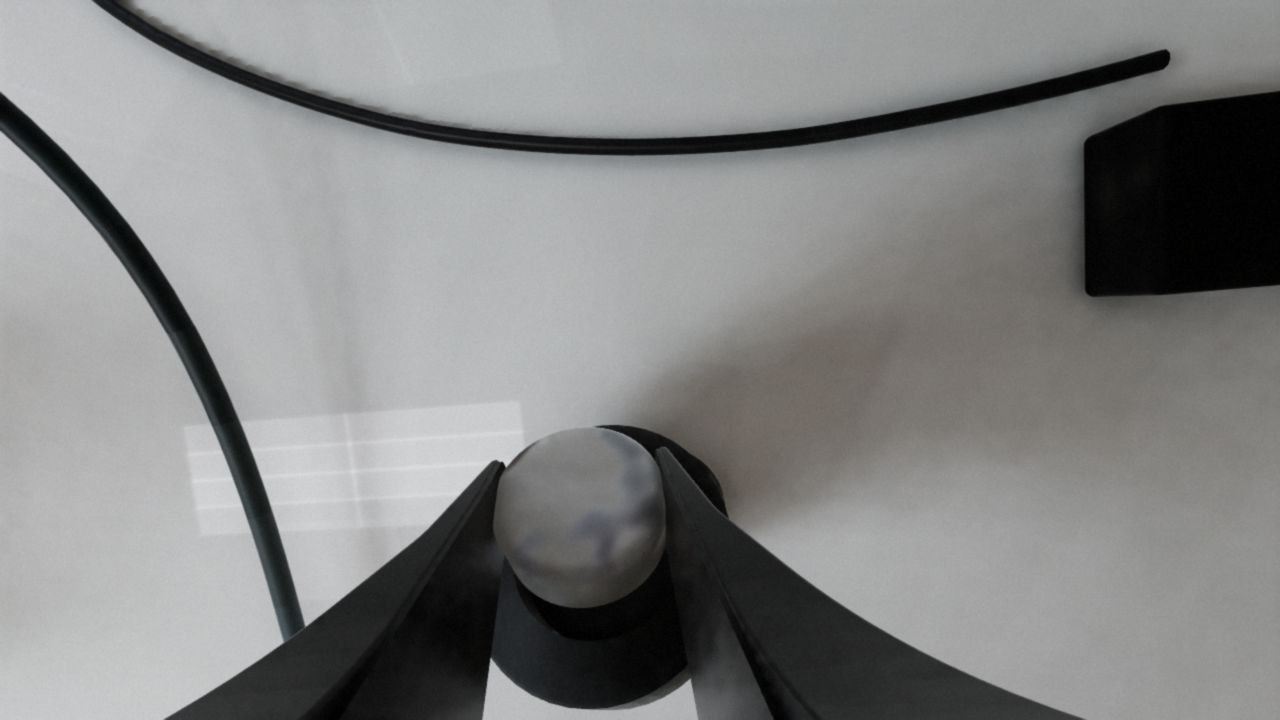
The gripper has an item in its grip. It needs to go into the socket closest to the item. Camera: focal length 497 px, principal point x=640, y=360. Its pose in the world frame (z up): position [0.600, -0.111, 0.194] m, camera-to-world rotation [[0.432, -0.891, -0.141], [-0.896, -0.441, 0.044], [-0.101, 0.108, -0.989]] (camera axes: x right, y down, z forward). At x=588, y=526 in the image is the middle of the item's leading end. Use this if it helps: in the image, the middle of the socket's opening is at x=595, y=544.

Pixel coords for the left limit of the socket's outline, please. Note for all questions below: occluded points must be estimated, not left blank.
x=513, y=548
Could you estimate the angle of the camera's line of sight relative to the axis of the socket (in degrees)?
21°
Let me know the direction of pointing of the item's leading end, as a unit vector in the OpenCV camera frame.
[0.05, 0.73, 0.68]
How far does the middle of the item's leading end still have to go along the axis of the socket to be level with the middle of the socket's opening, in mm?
8.8 mm
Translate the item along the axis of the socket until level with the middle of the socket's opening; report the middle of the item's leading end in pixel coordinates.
x=596, y=536
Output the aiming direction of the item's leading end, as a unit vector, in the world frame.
[-0.73, -0.34, -0.60]
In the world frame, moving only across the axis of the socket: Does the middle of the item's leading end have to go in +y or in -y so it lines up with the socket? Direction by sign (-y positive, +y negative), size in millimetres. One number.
+0.8
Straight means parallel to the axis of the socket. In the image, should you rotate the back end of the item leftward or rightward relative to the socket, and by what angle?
Leftward, 7°
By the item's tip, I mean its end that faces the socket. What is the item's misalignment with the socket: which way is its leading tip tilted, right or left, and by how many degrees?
Left, 7 degrees
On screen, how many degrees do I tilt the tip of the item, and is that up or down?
12°, up
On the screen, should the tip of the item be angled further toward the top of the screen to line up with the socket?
Yes
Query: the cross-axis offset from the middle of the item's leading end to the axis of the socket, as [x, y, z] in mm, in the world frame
[-1.3, -0.8, 1.4]
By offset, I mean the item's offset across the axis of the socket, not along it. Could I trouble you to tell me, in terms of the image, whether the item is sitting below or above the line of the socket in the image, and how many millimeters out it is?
Above, 2.1 mm
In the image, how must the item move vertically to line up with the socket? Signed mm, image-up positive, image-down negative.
-2.1 mm
